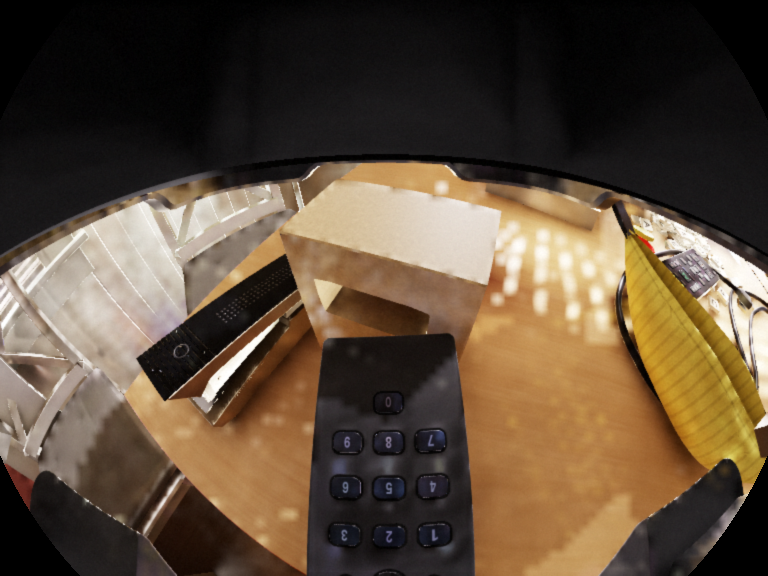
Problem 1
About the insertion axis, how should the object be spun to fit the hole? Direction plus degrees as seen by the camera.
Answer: CW 2°
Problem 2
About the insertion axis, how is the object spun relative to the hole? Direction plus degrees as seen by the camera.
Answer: CCW 2°
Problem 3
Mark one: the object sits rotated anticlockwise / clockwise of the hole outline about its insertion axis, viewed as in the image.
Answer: anticlockwise
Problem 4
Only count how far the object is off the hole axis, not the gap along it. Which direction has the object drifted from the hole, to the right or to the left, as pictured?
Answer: It has drifted to the right.
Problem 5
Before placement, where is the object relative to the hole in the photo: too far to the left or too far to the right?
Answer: It's too far to the right.
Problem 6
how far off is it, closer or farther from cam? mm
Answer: closer, 5.6 mm
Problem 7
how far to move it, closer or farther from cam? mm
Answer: farther, 5.6 mm
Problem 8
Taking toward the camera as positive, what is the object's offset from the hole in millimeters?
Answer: 5.6 mm
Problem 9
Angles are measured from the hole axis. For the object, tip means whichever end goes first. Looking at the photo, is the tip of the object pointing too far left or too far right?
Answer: It's pointing too far left.
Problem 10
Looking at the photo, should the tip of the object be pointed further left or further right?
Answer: It should be pointed further right.
